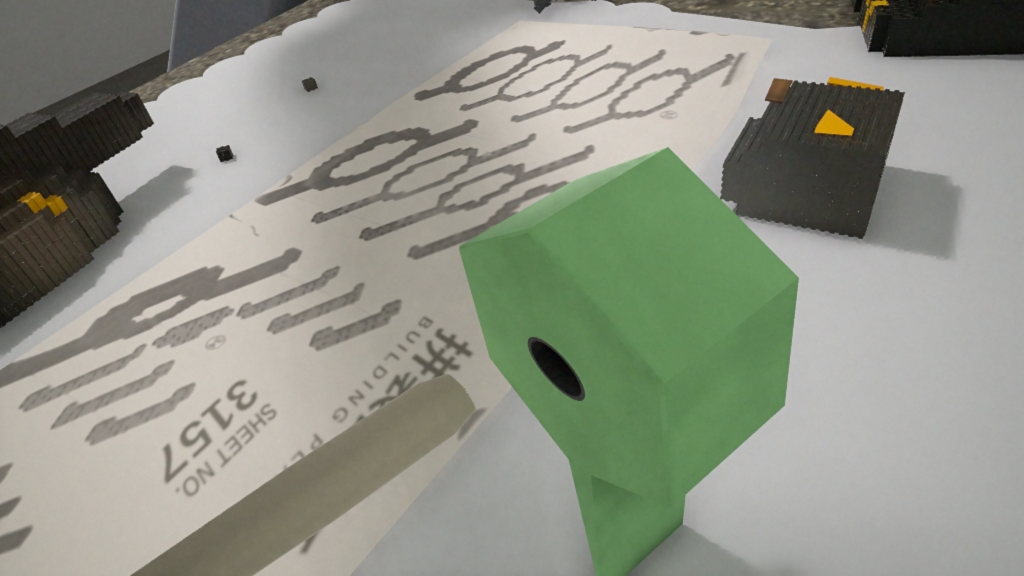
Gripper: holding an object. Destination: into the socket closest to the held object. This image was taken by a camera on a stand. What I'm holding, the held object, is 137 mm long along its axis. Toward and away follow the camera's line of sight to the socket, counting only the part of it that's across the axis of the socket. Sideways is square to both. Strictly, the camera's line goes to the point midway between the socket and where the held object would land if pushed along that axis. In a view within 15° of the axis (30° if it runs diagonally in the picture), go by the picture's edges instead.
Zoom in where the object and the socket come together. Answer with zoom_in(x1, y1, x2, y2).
zoom_in(210, 36, 750, 576)
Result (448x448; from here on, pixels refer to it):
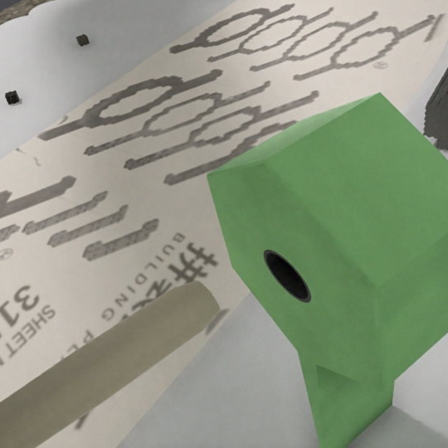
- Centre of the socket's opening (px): (286, 275)
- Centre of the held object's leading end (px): (211, 292)
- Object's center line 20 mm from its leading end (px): (126, 351)
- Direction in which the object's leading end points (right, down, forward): [0.78, -0.50, 0.38]
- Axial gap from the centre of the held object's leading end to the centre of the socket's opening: 15.6 mm
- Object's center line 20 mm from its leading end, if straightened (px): (126, 350)
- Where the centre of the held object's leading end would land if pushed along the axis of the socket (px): (270, 252)
